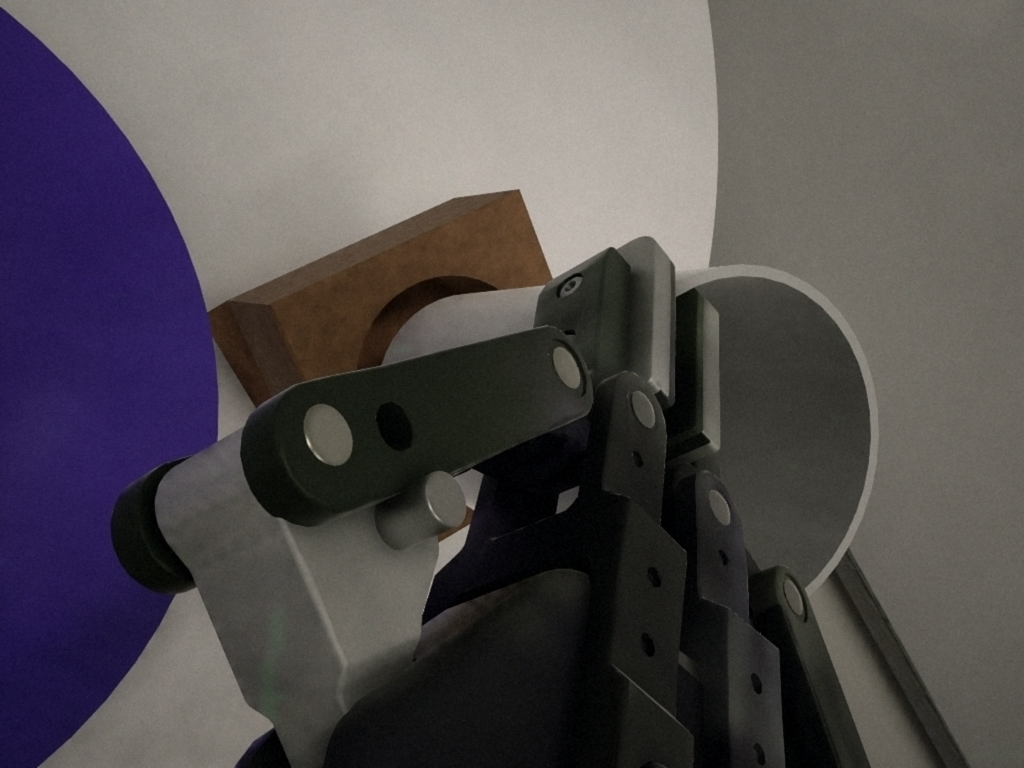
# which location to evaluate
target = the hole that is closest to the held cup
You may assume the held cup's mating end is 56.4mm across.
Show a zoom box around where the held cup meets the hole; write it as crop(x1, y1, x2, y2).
crop(230, 130, 850, 750)
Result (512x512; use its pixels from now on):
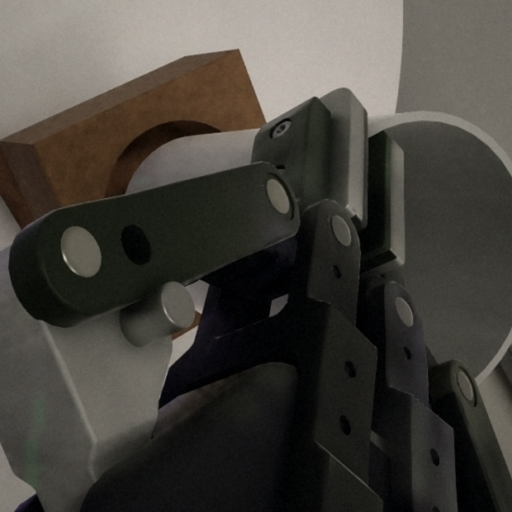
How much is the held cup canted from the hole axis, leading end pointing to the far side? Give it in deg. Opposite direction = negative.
+0.4
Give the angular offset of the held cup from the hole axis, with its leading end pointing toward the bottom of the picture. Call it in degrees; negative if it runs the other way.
0.0
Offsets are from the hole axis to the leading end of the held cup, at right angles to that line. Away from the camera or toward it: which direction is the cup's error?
Toward the camera.
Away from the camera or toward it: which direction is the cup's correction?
Away from the camera.
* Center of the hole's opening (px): (183, 204)
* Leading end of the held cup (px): (197, 216)
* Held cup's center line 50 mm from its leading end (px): (274, 233)
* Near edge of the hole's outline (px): (106, 186)
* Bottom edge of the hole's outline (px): (165, 286)
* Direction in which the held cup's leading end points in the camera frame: [-0.46, -0.09, 0.89]
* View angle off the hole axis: 25.0°
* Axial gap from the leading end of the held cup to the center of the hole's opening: 20 mm
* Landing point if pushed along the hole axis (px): (172, 210)
